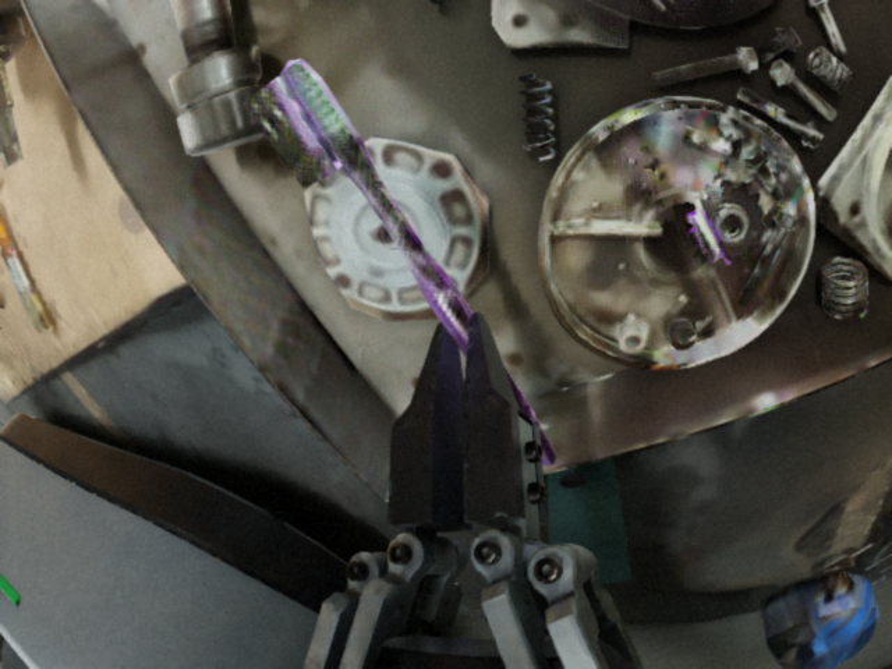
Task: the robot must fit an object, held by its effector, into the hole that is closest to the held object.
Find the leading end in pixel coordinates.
(550, 463)

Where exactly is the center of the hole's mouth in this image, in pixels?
(571, 481)

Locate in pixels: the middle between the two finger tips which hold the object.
(462, 315)

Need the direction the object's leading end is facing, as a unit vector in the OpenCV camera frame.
[0.47, 0.68, 0.56]

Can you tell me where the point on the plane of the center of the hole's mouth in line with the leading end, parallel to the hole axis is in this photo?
(557, 484)

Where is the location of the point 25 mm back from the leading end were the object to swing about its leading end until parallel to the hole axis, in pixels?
(535, 424)

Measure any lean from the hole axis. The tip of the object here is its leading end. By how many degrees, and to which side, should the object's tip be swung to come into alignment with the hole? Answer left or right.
7 degrees, left

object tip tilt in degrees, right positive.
7

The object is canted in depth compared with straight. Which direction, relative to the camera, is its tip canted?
Away from the camera

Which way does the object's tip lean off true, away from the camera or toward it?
Away
